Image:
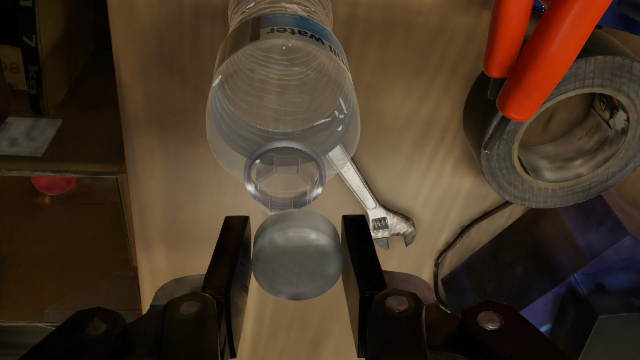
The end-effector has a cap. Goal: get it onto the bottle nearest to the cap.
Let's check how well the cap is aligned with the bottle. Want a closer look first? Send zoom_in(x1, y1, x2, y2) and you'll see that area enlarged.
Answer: zoom_in(160, 100, 370, 310)
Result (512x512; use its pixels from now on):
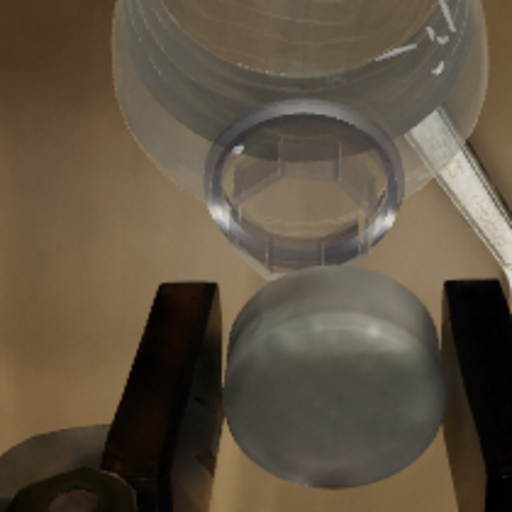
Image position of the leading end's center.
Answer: (334, 353)
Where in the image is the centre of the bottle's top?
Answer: (301, 229)
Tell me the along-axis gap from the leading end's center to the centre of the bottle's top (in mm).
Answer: 26
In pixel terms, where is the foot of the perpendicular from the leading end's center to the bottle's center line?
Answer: (300, 364)
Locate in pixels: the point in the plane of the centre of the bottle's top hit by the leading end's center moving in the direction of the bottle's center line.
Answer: (331, 219)
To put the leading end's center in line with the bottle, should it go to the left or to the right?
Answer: left
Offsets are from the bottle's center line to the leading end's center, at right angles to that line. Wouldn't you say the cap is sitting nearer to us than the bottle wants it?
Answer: Yes
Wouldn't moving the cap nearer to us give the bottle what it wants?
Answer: No
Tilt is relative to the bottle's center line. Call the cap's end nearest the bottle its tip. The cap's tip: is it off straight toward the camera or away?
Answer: Away, by 7°.
